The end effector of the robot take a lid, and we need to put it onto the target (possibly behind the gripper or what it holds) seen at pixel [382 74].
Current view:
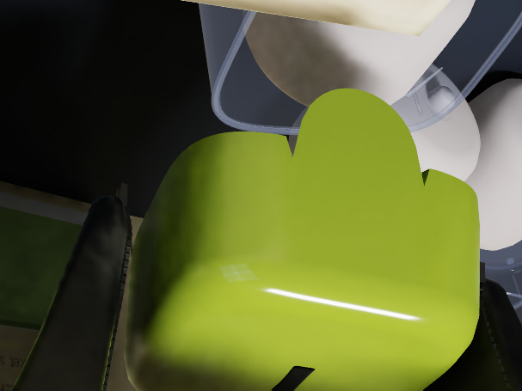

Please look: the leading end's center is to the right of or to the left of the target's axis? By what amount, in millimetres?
Left, 16.0 mm
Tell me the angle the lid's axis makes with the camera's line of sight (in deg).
58°
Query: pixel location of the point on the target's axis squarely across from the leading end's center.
(408,159)
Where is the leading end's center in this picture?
(300,175)
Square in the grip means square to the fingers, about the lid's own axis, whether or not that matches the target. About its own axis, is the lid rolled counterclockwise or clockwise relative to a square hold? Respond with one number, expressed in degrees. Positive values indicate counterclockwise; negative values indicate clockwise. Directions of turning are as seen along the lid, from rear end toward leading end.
0
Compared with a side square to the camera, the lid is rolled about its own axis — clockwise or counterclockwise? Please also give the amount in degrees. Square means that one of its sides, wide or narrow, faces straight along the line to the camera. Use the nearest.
Clockwise, 18°
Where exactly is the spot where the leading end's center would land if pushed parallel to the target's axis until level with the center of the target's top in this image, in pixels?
(280,88)
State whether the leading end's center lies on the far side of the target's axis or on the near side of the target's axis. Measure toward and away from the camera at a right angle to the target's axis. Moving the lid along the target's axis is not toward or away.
Near side
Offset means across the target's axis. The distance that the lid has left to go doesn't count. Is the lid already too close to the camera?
Yes
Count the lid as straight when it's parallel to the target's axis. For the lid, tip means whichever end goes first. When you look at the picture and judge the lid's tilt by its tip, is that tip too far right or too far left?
The tip is too far right.
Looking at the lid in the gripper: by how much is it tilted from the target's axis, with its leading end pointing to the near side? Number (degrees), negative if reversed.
-4
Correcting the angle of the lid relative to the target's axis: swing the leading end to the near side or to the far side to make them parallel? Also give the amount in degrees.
Near side, 4°
